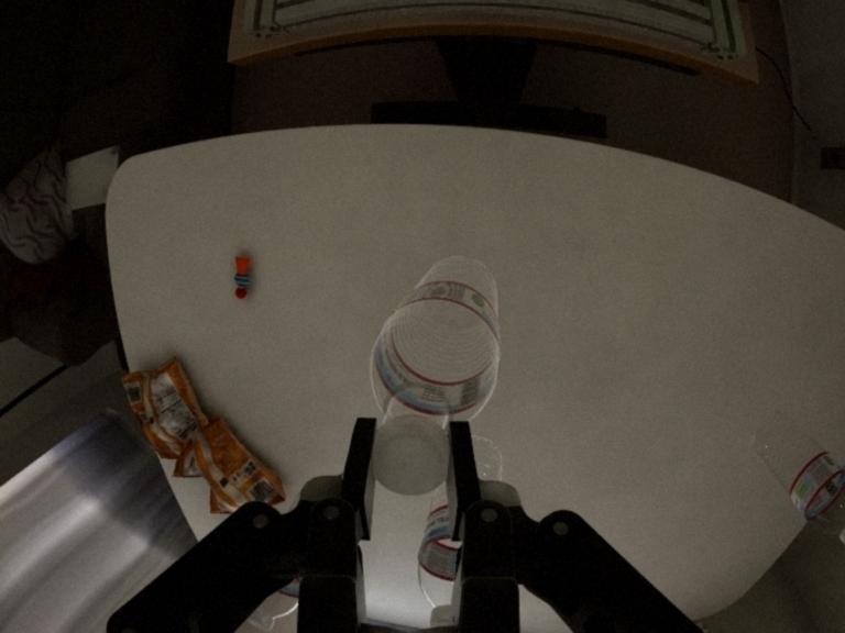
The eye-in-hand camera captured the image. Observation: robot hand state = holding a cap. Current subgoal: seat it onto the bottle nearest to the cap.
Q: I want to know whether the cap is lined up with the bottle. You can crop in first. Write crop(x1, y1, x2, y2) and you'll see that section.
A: crop(330, 370, 450, 490)
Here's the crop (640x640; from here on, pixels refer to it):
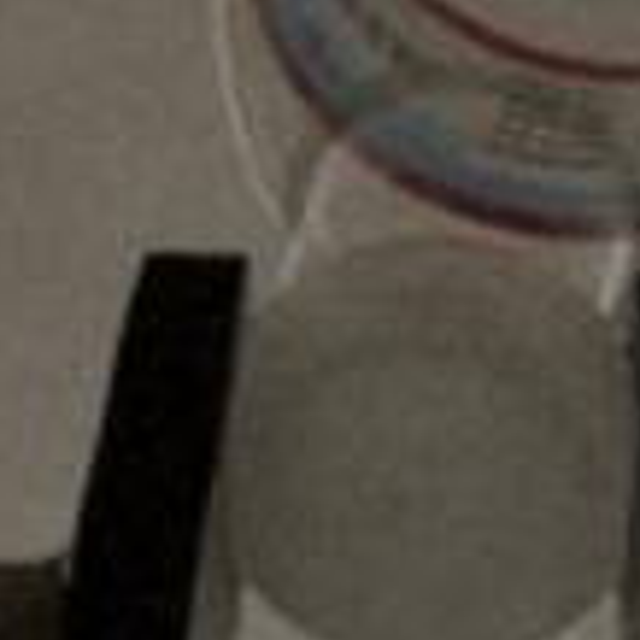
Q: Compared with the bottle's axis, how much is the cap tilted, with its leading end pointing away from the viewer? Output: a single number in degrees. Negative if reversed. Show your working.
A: Leading end at (432, 423)
10 mm back along its center line: (431, 493)
If it were straight, that would be at (402, 518)
The difference has a component of 28.5 px toward the viewer
At about 11.24 px/mm, that's 28.5 / 11.24 = 2.5 mm
Its tail end leans asin(2.5 / 10) = 14° that way, so its leading end points away from the viewer
Final answer: 14
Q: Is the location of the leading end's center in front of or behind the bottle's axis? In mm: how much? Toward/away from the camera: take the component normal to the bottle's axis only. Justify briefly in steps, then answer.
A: Leading end at (432, 423), bottle at (440, 314)
Gap along the axis ≈ 4.5 mm
Pushed straight on, it lands at (444, 383)
Its miss has a component of 64.7 px away from the viewer
Scale that way ≈ 11.19 px/mm
Offset = 64.7 / 11.19 = 5.8 mm
Final answer: Behind, 5.8 mm
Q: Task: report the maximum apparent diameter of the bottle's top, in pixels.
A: 327 px
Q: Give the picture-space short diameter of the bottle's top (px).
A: 255 px
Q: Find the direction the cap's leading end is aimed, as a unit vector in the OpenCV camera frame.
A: [-0.03, -0.11, 0.99]
